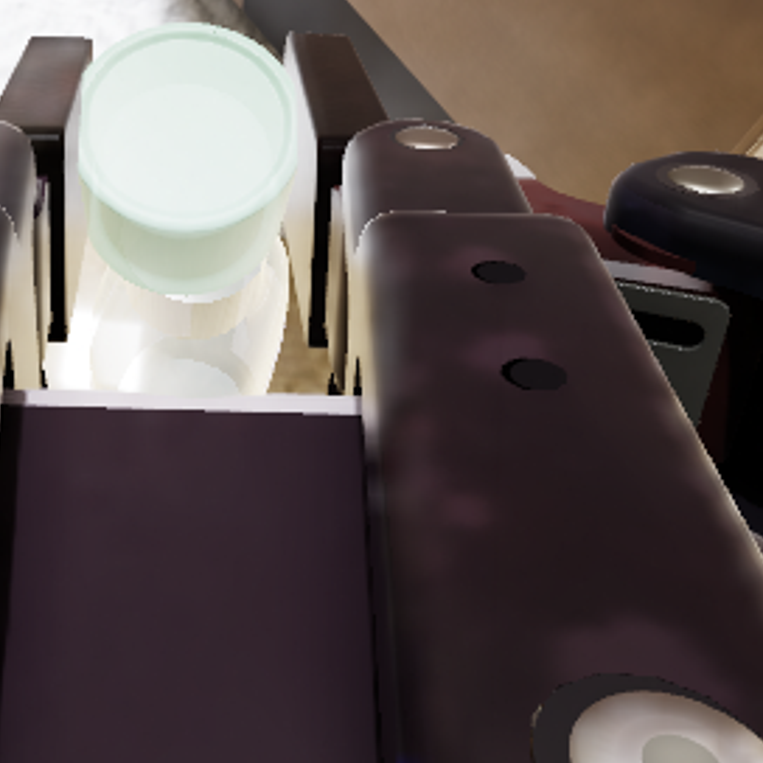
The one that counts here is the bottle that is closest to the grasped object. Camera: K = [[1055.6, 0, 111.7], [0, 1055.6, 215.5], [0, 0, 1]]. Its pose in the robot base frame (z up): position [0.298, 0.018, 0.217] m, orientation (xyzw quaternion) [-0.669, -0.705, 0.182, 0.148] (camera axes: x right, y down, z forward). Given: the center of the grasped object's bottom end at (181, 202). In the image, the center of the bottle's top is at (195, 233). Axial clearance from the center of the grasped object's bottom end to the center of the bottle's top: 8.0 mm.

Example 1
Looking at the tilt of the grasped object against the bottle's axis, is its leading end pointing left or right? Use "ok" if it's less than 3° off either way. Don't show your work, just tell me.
ok
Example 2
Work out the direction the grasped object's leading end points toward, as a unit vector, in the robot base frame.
[-0.06, 0.00, -1.00]
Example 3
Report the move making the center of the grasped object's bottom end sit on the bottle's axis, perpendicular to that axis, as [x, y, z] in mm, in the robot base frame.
[0.3, 2.0, 0.0]
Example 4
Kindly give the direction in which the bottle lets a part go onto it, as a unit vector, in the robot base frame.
[0.00, 0.00, -1.00]
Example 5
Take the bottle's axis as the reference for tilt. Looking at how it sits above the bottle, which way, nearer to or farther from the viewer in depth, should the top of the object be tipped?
Away from the viewer
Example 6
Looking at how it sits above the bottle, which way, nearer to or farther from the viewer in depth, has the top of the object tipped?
Toward the viewer
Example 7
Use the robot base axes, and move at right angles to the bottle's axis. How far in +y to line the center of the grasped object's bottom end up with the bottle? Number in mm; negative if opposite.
2
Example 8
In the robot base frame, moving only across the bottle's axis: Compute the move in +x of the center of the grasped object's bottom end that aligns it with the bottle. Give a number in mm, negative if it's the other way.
0
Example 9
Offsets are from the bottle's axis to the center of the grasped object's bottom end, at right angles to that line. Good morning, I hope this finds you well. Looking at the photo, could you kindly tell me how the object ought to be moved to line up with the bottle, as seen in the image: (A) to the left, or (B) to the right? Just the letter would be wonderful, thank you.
B
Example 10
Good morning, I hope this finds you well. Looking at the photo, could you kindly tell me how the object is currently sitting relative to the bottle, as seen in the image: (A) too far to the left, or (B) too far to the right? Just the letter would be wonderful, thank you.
A
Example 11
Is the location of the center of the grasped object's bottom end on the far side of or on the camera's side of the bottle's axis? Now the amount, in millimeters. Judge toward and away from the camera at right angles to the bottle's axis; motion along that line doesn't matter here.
0 mm
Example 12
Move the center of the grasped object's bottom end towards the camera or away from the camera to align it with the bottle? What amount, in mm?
0 mm
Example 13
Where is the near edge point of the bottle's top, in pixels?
(191, 303)
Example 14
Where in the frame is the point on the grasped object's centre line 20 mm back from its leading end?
(185, 123)
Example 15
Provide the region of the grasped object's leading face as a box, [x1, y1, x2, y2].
[81, 113, 282, 297]
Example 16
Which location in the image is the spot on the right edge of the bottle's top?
(271, 238)
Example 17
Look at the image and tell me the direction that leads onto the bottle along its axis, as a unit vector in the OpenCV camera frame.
[0.04, 0.45, 0.89]
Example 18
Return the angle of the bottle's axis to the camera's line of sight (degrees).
26°
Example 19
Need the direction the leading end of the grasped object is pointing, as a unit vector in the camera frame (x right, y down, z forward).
[0.04, 0.40, 0.92]
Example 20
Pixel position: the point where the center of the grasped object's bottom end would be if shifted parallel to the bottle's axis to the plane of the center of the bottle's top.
(180, 231)
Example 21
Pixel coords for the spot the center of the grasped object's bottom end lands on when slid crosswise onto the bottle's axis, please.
(197, 204)
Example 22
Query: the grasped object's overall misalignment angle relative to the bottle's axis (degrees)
4°
